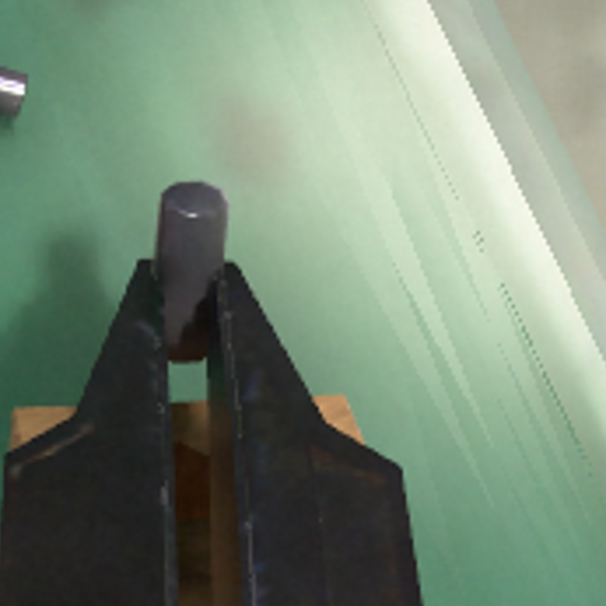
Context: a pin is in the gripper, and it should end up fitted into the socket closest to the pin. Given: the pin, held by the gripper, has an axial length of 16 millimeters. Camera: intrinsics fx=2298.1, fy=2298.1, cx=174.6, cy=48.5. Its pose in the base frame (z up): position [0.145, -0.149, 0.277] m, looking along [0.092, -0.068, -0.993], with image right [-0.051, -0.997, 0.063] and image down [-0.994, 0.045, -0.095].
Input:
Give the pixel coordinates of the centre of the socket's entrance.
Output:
[164, 481]
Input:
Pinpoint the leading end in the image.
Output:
[180, 344]
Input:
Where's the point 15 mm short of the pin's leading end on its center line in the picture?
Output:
[194, 202]
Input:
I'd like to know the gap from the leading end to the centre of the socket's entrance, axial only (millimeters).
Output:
8.3 mm
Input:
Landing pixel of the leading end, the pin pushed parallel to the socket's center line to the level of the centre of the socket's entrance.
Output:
[172, 423]
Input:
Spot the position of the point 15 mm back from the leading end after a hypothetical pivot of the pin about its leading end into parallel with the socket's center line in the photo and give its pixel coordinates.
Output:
[194, 193]
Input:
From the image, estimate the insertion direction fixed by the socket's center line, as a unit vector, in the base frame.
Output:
[-0.84, 0.09, -0.54]
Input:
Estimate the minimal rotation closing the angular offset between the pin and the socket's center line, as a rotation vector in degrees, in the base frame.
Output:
[1, 5, 0]
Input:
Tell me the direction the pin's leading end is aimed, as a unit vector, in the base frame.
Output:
[-0.79, 0.08, -0.61]
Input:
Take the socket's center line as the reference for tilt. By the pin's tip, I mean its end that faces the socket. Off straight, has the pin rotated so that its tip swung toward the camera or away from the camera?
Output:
Away from the camera
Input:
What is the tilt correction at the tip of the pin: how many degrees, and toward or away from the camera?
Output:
5° toward the camera
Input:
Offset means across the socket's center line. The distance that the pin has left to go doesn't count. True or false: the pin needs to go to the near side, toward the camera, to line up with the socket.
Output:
True
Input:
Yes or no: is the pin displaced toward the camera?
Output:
No
